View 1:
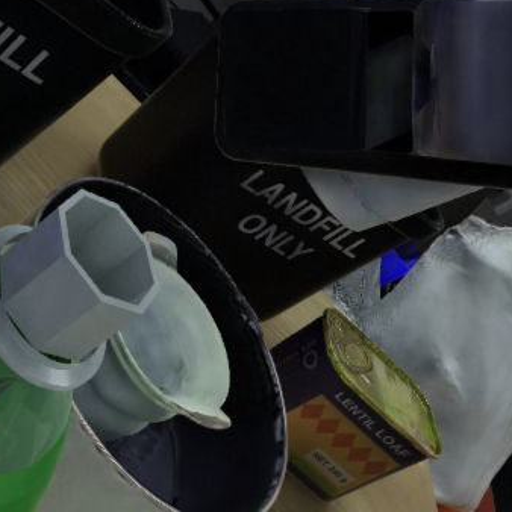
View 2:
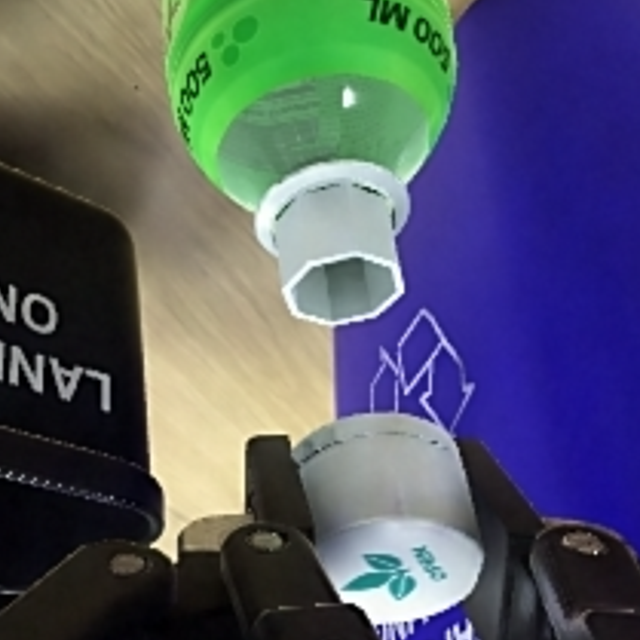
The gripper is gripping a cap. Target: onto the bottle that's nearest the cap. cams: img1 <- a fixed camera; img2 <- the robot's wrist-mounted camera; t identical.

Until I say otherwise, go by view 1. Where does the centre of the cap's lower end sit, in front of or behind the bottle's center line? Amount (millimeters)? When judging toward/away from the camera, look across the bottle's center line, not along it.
0.5 mm behind
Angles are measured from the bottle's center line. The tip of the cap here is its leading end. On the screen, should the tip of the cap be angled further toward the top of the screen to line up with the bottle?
No
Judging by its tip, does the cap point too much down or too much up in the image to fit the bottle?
up
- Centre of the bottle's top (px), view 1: (110, 248)
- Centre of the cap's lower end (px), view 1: (316, 136)
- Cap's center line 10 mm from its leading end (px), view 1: (377, 110)
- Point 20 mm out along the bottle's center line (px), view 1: (190, 185)
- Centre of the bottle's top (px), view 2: (343, 290)
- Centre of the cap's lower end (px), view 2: (369, 469)
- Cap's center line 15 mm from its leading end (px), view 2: (382, 544)
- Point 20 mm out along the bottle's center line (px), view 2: (356, 376)
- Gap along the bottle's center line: 41.9 mm
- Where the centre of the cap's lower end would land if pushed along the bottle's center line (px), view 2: (338, 273)
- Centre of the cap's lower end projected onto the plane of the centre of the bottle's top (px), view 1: (131, 275)
